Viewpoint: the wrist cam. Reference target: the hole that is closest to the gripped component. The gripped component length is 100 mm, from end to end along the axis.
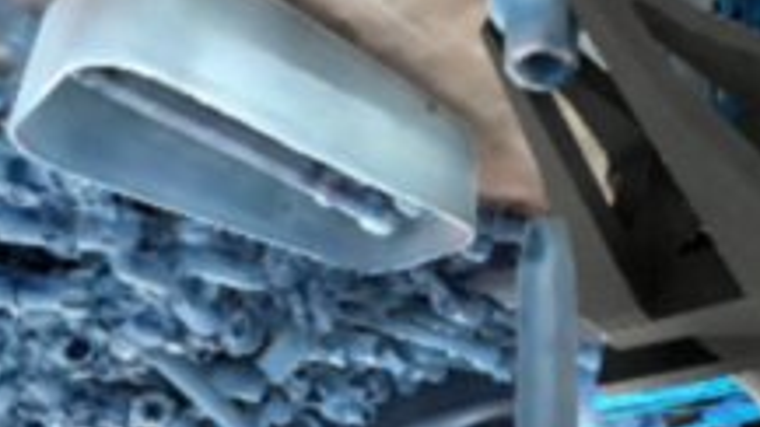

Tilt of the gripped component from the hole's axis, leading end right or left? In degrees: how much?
0°
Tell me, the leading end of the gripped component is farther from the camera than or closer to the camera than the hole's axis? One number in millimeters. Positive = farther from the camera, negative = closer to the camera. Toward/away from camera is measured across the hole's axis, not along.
-0.4
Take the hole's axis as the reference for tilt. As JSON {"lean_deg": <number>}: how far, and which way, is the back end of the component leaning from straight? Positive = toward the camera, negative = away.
{"lean_deg": -8}
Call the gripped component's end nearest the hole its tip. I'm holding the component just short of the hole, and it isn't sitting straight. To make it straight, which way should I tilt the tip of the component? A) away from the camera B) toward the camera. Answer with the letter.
A
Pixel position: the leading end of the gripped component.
(545, 222)
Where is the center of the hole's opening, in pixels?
(542, 69)
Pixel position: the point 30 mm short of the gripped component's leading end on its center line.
(547, 388)
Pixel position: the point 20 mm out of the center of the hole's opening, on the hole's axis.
(543, 155)
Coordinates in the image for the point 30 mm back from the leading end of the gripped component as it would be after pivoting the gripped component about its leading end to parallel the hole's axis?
(547, 384)
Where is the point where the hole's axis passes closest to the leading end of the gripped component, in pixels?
(543, 223)
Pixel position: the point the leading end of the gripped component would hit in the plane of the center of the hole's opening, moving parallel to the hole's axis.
(544, 67)
